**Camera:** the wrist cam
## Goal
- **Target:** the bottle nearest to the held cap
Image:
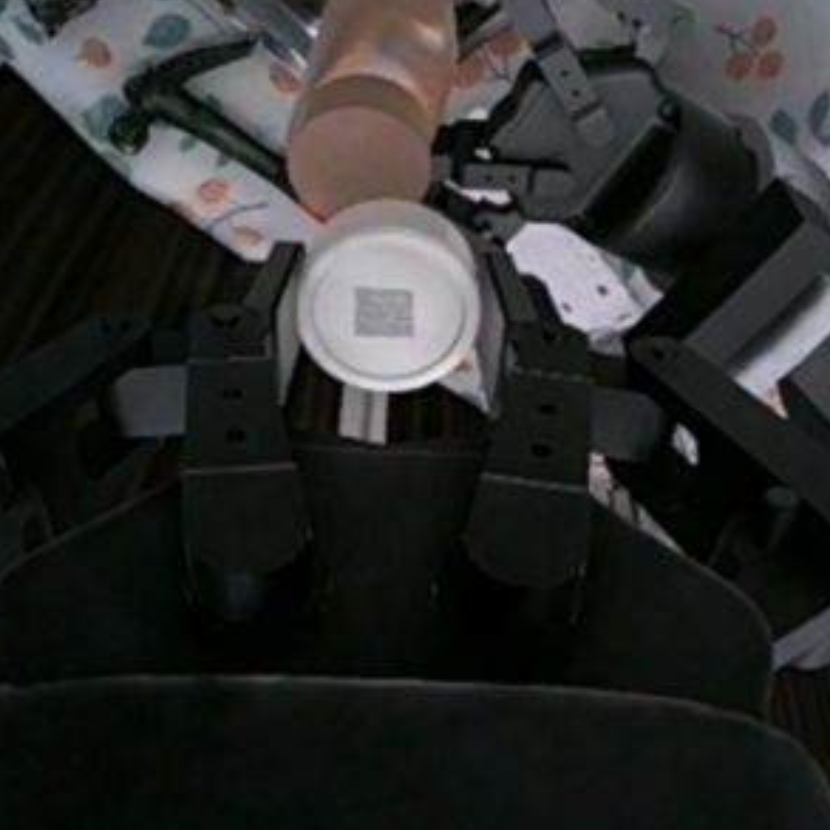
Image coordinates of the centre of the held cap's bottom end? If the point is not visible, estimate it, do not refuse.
(388, 280)

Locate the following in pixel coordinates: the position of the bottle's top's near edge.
(363, 107)

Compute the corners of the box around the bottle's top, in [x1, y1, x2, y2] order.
[287, 108, 430, 226]

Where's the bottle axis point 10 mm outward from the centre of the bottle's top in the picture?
(355, 194)

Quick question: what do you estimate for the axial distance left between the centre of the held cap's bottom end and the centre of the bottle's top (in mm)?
24.6 mm

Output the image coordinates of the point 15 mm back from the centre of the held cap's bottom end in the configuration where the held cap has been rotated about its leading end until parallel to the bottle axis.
(385, 327)

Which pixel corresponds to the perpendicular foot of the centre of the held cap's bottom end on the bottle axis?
(349, 233)

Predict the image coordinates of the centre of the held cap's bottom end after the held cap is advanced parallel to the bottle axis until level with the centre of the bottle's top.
(392, 216)

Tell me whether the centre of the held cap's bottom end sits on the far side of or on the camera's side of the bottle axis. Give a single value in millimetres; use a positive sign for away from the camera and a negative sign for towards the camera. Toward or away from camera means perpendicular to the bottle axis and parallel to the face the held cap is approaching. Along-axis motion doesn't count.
13.6

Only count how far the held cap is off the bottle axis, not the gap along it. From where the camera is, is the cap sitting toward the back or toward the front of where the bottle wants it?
back

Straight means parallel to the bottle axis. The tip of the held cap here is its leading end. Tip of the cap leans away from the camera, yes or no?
Yes

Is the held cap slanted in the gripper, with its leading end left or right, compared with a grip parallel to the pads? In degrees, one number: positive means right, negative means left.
0
